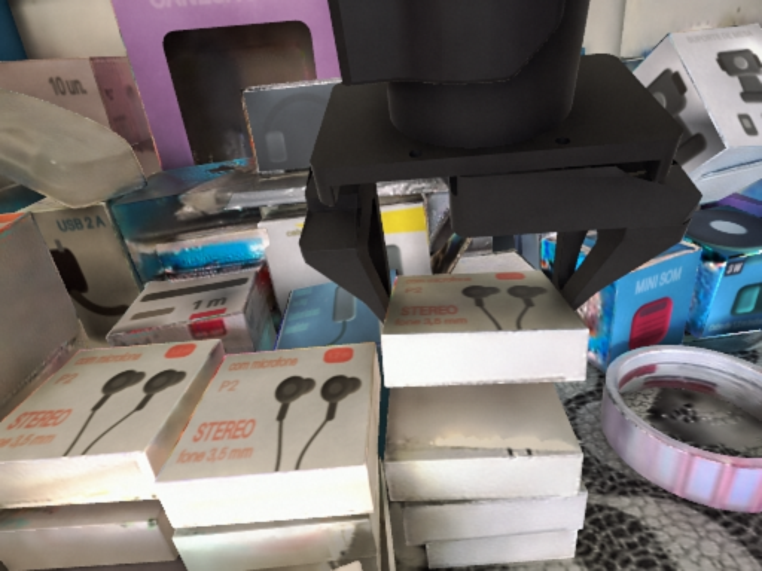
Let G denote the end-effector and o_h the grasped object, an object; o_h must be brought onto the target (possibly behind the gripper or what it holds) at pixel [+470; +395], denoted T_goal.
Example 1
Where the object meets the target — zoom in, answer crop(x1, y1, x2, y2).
crop(330, 220, 660, 550)
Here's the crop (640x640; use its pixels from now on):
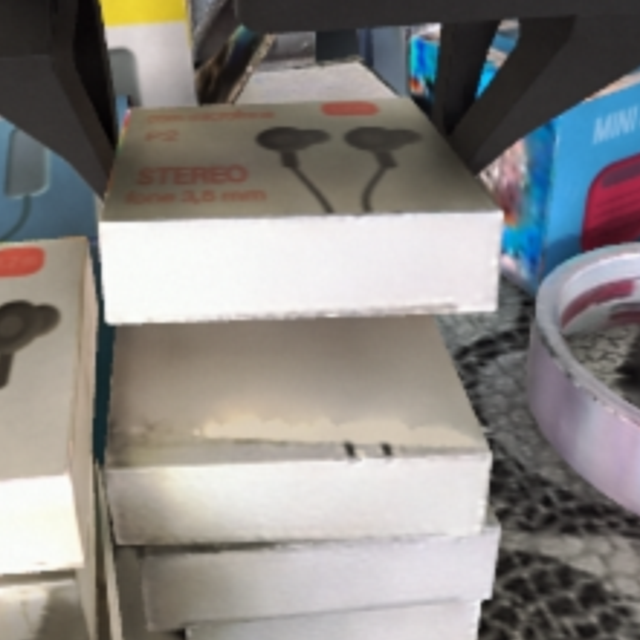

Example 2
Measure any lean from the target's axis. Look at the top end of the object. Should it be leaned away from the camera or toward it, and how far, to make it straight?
Toward the camera, 8 degrees

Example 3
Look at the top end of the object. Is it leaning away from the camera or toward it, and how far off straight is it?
Away from the camera, 8 degrees

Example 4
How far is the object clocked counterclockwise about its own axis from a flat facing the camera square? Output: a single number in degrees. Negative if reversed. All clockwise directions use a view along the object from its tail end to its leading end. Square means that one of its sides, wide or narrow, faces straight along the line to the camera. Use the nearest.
5

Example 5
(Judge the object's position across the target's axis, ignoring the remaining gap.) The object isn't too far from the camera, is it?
Yes, it is.

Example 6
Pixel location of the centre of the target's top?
(273, 340)

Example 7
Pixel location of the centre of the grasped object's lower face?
(279, 240)

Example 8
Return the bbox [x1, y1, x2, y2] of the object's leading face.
[105, 176, 498, 325]

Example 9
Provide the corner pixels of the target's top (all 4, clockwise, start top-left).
(118, 259), (403, 241), (496, 456), (101, 471)

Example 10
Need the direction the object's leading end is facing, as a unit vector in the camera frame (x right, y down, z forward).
[0.08, 0.95, 0.31]

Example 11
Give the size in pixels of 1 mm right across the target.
4.4

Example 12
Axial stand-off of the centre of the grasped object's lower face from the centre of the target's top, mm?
17.7 mm

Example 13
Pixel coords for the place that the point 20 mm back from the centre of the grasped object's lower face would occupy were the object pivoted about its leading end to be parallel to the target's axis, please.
(276, 167)

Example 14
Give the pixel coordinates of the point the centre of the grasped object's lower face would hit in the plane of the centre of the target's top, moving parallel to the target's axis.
(281, 299)
